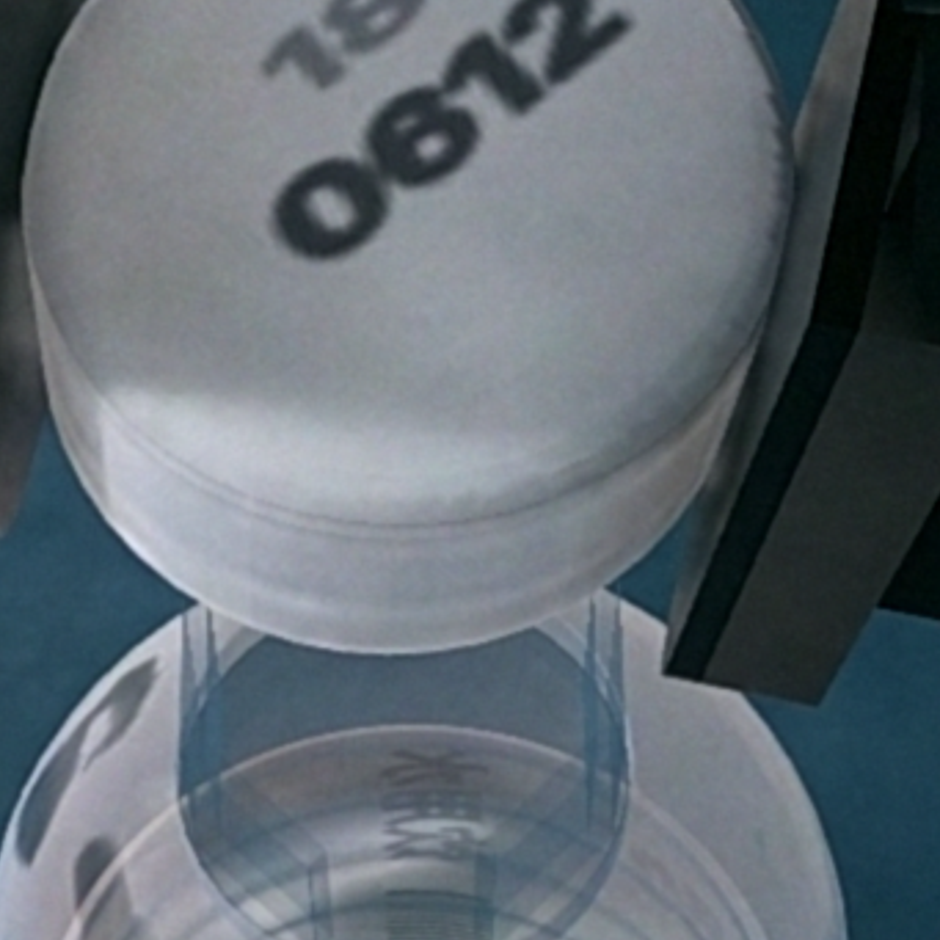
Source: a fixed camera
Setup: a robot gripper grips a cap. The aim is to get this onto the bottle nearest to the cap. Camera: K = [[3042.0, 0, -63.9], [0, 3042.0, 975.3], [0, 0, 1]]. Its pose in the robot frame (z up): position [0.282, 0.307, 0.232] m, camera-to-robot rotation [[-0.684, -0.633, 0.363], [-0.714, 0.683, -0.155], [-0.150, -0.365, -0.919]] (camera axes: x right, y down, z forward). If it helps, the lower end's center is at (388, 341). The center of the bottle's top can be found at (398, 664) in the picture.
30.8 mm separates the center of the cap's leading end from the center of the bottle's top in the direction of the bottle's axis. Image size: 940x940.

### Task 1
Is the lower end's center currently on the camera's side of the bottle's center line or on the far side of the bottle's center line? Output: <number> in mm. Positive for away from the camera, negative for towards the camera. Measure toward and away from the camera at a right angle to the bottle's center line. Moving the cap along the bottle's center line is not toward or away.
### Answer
0.3
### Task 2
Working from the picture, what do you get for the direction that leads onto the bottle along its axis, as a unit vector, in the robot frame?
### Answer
[0.00, 0.00, -1.00]
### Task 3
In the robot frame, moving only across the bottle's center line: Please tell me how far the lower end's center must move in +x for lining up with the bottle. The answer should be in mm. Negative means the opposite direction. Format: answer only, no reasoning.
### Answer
-0.3
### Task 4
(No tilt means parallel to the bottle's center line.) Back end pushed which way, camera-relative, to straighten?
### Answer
Away from the camera.
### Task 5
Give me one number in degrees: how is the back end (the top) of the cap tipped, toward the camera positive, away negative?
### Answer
+7°
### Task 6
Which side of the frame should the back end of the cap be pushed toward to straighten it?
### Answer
Left
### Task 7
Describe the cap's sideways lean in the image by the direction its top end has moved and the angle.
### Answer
Right, 3°
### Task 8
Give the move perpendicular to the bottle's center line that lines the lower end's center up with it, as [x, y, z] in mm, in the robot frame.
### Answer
[-0.3, 0.1, 0.0]
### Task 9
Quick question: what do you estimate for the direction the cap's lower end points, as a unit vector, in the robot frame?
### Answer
[0.12, -0.05, -0.99]
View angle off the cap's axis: 26°
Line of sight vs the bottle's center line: 27°
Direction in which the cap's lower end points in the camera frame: [0.10, 0.25, 0.96]
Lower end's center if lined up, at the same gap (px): (391, 346)
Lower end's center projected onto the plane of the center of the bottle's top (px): (396, 660)
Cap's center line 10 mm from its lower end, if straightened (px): (385, 207)
